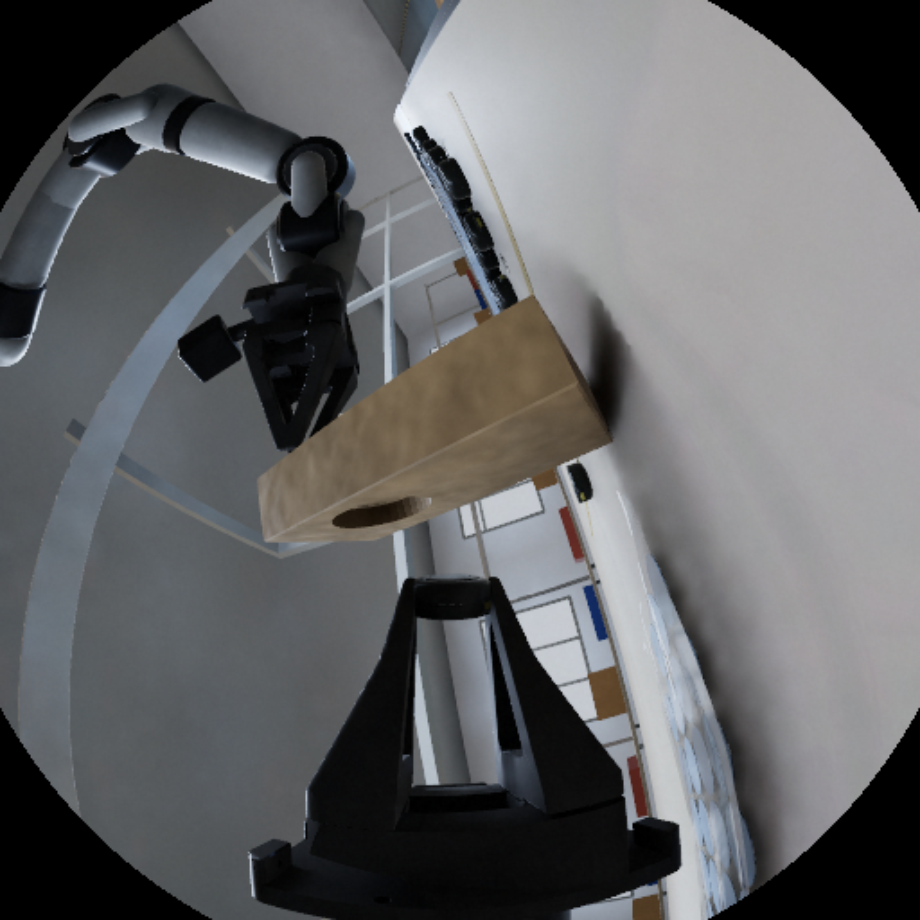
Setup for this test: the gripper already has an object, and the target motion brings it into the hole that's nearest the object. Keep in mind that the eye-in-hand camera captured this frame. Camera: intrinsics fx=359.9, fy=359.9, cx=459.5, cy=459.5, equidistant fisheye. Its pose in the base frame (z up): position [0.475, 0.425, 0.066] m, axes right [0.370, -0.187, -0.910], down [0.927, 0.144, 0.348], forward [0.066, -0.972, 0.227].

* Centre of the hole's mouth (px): x=382, y=513
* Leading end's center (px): x=449, y=575
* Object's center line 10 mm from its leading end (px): x=450, y=604
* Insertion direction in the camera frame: [-0.27, -0.91, 0.32]
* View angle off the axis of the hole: 77°
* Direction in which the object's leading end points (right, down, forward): [-0.02, -0.97, 0.22]
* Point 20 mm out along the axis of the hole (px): x=396, y=570
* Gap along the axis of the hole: 25.8 mm
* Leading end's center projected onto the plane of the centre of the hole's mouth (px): x=430, y=505
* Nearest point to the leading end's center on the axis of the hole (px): x=400, y=587
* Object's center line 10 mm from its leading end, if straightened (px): x=457, y=603
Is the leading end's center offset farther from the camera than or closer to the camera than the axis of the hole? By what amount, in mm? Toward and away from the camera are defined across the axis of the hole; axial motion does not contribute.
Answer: Hard to tell from this view: probably between 0.0 mm and 11.0 mm farther. A closer look or another angle would help.
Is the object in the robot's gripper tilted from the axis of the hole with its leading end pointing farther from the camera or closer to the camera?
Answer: Closer
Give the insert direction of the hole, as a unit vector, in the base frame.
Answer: [-0.92, -0.39, 0.00]
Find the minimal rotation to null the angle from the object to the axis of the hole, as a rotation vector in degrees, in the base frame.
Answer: [-6, 14, 1]
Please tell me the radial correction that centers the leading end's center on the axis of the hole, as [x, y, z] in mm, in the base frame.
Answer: [-4.3, 10.3, 13.7]
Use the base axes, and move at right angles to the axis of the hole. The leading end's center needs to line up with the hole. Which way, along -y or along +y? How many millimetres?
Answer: +y, 10.3 mm
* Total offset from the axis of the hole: 17.7 mm
